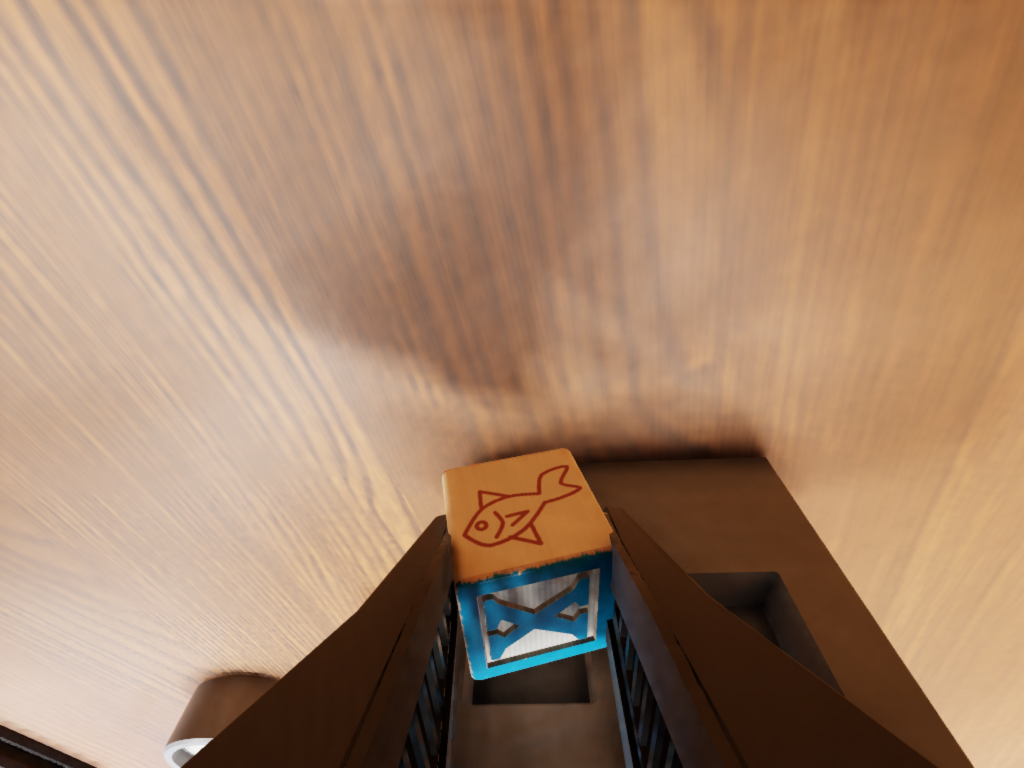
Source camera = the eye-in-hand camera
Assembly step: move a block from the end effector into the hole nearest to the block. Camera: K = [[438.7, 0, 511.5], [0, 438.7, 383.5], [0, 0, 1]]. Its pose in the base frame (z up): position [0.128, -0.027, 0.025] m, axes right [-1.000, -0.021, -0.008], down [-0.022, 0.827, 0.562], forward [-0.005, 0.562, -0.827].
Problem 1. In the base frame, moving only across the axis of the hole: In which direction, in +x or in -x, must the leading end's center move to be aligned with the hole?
+x
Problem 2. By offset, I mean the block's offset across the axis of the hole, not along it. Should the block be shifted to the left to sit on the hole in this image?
Yes
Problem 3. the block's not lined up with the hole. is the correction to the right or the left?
to the left
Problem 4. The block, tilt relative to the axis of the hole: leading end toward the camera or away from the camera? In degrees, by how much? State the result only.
toward, 4.9 deg
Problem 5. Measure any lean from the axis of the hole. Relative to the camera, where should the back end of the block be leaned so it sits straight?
Toward the camera
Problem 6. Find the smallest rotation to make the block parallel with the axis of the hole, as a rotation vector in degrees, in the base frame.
[-5, 0, 0]
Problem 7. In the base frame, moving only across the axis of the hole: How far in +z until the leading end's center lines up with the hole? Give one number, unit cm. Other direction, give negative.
-0.2
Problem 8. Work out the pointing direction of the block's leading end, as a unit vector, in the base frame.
[-0.08, 0.99, 0.08]
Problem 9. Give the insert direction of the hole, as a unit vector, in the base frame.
[-0.08, 1.00, 0.00]
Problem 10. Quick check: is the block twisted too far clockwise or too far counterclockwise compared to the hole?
counterclockwise
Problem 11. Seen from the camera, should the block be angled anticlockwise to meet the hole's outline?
No
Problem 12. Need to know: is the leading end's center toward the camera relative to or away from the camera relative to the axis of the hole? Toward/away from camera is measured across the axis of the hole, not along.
toward
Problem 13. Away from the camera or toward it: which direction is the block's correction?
Away from the camera.
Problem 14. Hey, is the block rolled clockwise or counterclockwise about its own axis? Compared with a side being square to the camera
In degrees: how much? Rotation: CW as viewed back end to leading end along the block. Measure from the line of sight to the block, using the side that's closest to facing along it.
counterclockwise, 10.8 deg
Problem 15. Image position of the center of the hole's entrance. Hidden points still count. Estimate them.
(527, 633)
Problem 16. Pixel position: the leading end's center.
(527, 598)
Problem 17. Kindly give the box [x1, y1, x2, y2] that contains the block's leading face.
[456, 535, 615, 684]
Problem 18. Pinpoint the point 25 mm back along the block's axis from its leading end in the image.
(523, 520)
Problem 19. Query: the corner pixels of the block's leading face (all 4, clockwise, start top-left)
(456, 559), (568, 535), (615, 646), (472, 684)
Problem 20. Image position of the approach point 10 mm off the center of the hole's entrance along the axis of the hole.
(526, 612)
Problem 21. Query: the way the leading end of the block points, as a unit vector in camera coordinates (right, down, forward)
[0.06, 0.87, 0.49]
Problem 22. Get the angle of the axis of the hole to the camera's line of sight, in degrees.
26.2 deg
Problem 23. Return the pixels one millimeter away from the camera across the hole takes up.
4.0
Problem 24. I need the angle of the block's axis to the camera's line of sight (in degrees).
34.6 deg
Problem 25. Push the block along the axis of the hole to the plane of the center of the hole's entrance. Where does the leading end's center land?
(530, 642)
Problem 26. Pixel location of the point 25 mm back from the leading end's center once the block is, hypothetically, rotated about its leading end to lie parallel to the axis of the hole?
(523, 529)
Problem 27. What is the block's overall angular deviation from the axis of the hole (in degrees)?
4.9 deg
